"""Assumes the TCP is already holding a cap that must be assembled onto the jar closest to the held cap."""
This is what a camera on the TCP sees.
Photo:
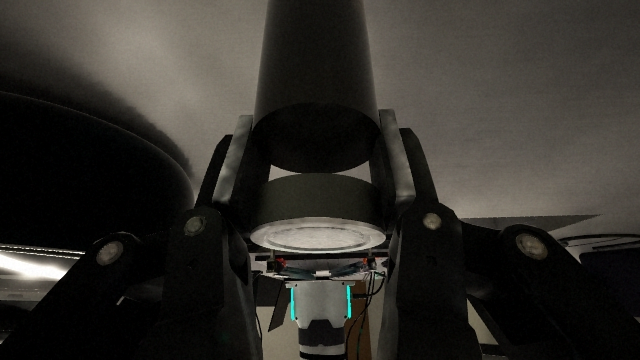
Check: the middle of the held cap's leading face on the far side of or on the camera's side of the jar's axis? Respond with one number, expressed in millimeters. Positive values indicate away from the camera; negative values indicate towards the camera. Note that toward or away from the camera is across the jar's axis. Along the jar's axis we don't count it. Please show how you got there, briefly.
Leading end at [318, 201], jar at [316, 146]
Gap along the axis ≈ 14.8 mm
Pushed straight on, it lands at [317, 161]
Its miss has a component of 14.7 px away from the camera
Scale that way ≈ 1.53 px/mm
Offset = 14.7 / 1.53 = 9.6 mm
Answer: 9.6
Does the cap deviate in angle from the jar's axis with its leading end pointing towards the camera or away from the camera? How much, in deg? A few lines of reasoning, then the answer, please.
If it were straight, the cap would be seen about 70° from end-on
It's seen about 69° from end-on
Its rear end leans 70 - 69 = 1° towards the camera, so its leading end points away from the camera
Answer: 1 deg away
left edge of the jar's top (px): [251, 147]
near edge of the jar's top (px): [316, 101]
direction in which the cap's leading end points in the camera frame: [0.00, -0.90, 0.44]
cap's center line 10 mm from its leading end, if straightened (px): [318, 232]
